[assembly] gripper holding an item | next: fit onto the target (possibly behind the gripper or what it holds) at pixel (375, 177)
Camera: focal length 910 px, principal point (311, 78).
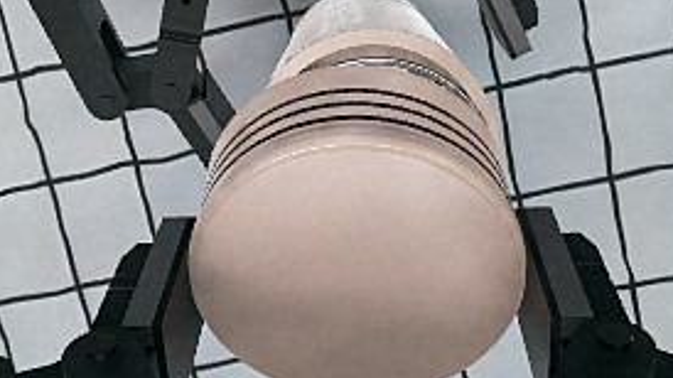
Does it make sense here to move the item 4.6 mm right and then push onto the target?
Not yet. Swing the item's tail end 19° closer to the camera, pivoting on its leading end. Then make that move, and push it straight on.
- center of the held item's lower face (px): (355, 195)
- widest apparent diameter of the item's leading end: 300 px
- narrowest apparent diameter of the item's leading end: 242 px
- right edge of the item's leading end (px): (507, 189)
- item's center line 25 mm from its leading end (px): (355, 275)
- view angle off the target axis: 16°
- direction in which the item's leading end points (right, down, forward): [0.04, -0.49, 0.87]
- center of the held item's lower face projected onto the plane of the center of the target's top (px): (355, 178)
